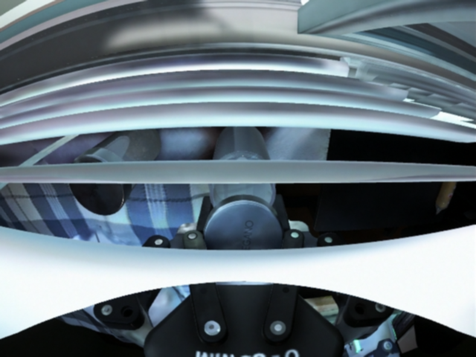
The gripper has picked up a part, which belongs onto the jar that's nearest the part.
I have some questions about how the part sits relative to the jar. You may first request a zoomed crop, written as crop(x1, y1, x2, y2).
crop(180, 130, 350, 300)
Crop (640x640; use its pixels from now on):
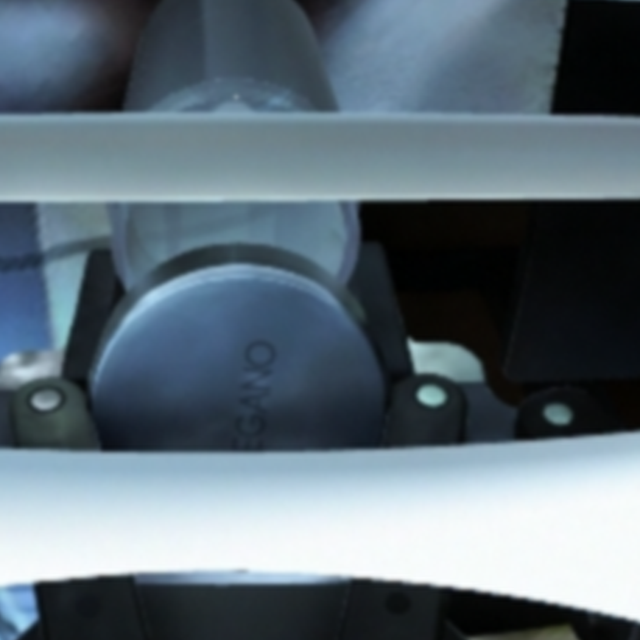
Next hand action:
Tilt the part's tail end 15° away from the viewer, pivoting on its leading end. Move the part 19.5 mm toward the viewer. Then push it straight on.
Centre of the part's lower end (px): (238, 376)
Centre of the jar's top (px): (235, 244)
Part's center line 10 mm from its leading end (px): (239, 404)
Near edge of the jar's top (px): (230, 128)
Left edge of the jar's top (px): (110, 249)
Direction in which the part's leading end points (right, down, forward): [0.00, -0.21, 0.98]
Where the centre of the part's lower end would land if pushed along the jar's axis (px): (236, 345)
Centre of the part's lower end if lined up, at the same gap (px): (236, 273)
